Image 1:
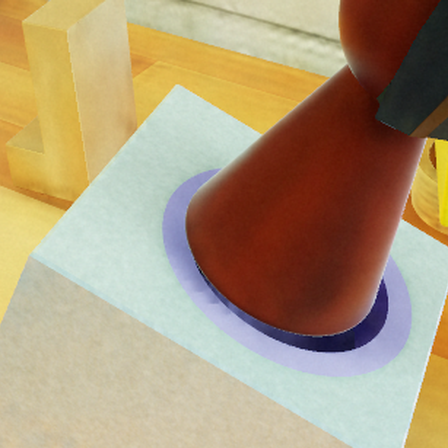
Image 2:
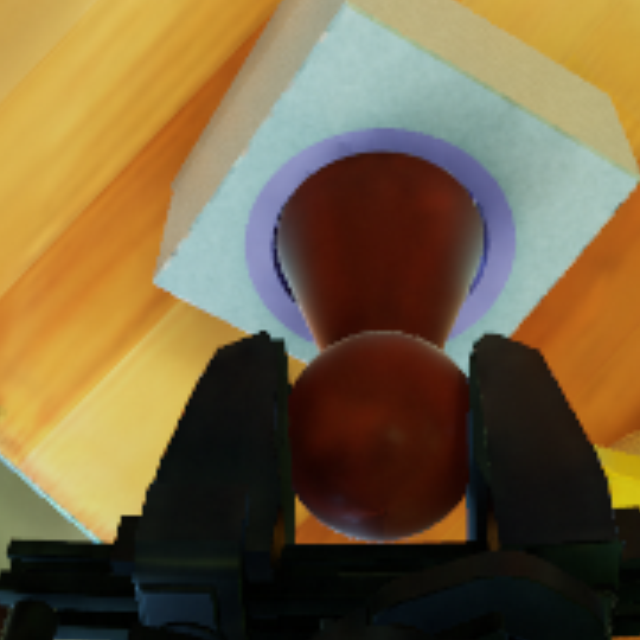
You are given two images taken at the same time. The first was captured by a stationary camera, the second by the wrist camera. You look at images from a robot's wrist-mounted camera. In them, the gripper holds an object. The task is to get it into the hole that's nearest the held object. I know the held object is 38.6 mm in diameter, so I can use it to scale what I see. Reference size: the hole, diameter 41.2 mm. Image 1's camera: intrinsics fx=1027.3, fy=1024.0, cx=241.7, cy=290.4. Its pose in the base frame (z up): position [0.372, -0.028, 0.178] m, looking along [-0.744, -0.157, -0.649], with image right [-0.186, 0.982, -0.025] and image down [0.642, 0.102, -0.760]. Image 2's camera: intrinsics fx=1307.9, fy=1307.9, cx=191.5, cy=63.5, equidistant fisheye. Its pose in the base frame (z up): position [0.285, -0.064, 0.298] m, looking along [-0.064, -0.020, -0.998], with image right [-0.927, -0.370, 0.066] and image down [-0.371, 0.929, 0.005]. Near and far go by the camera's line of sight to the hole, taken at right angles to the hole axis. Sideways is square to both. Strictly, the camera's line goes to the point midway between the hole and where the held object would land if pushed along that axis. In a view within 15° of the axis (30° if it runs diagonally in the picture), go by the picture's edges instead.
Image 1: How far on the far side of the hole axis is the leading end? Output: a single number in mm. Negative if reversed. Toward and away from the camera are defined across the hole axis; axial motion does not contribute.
-2.2
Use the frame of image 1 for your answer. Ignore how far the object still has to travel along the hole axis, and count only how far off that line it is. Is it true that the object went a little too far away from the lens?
No
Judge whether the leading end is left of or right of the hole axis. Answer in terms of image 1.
Left
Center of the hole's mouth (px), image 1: (291, 264)
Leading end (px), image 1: (280, 255)
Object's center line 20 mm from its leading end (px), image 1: (331, 179)
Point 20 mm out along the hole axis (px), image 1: (342, 189)
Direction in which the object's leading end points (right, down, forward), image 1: [-0.41, 0.63, 0.66]
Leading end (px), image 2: (380, 239)
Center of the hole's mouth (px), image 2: (380, 249)
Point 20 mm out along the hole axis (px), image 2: (382, 310)
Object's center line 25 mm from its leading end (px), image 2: (381, 317)
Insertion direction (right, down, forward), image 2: [0.10, -0.41, 0.91]
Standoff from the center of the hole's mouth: 2.1 mm
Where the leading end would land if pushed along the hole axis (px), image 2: (380, 233)
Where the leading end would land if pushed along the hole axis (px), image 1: (275, 262)
